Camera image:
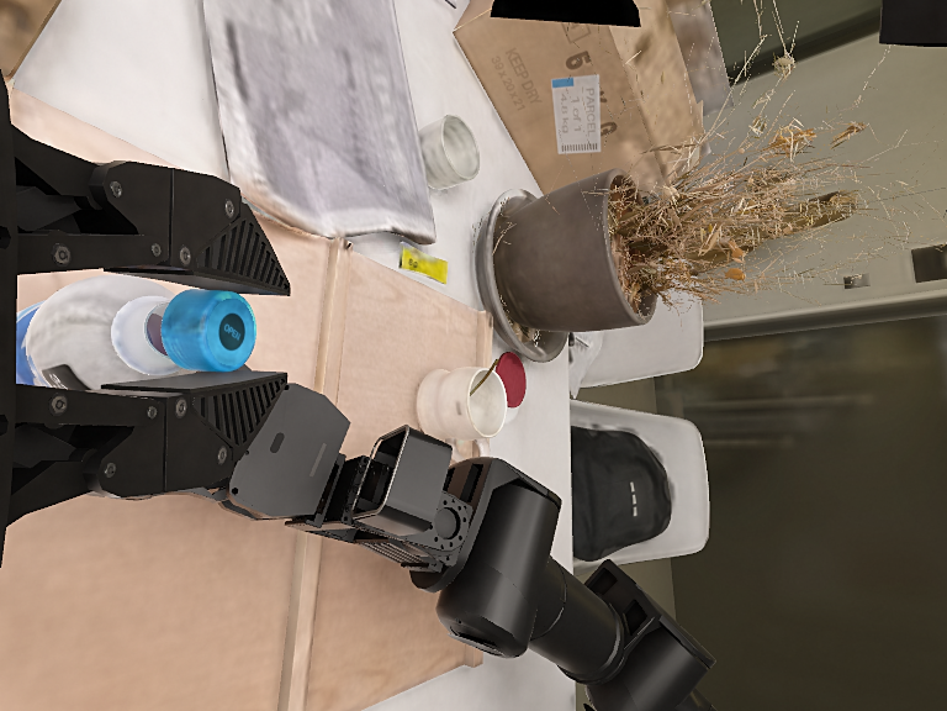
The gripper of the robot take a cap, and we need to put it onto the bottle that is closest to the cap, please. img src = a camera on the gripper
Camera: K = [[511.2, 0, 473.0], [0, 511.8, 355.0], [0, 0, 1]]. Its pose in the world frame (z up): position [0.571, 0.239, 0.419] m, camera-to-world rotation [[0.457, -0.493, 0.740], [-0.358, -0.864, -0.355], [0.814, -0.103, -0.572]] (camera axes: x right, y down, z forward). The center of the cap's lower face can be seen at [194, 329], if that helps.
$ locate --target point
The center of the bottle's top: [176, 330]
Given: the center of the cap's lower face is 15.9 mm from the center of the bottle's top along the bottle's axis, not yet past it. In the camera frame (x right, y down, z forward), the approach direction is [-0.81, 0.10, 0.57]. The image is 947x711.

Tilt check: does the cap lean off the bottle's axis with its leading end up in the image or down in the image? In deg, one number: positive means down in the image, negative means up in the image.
-15

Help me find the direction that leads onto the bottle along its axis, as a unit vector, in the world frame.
[0.00, 0.00, -1.00]

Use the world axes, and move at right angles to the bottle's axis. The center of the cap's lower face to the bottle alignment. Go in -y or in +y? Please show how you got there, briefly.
Move down in the image ≈ -1.4 mm, along [-0.21, -0.98, 0.00]
Move away from the camera ≈ 1.3 mm, along [0.98, -0.21, 0.00]
y: -1.4 × -0.98 + 1.3 × -0.21 = 1.1 mm
Answer: +y

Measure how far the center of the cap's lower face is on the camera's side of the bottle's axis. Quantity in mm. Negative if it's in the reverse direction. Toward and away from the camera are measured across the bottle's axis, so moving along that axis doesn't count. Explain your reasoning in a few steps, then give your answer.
Leading end at [194, 329], bottle at [176, 330]
Gap along the axis ≈ 15.9 mm
Pushed straight on, it lands at [174, 334]
Its miss has a component of 3.3 px towards the camera
Scale that way ≈ 2.56 px/mm
Offset = 3.3 / 2.56 = 1.3 mm
Answer: 1.3

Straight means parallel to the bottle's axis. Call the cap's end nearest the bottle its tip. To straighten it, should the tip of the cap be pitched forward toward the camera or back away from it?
The tip should be pitched back away from the camera.

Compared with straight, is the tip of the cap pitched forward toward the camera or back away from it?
The tip is pitched forward toward the camera.

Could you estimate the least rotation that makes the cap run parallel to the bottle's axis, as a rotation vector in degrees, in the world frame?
[-19, -14, 0]

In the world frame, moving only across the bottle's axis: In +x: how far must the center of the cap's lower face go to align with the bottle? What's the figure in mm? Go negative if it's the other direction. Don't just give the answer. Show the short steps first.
Move down in the image ≈ -1.4 mm, along [-0.21, -0.98, 0.00]
Move away from the camera ≈ 1.3 mm, along [0.98, -0.21, 0.00]
x: -1.4 × -0.21 + 1.3 × 0.98 = 1.6 mm
Answer: 1.6

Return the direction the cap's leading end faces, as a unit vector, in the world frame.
[-0.24, 0.32, -0.92]

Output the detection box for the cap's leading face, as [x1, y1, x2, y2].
[160, 289, 223, 370]

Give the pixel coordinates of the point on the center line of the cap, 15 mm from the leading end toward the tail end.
[227, 331]

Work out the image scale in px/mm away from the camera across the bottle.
2.5

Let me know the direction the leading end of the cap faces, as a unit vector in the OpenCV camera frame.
[-0.97, -0.06, 0.24]

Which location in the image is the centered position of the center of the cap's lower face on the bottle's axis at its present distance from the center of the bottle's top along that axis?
[196, 325]

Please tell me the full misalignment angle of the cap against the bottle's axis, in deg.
23°
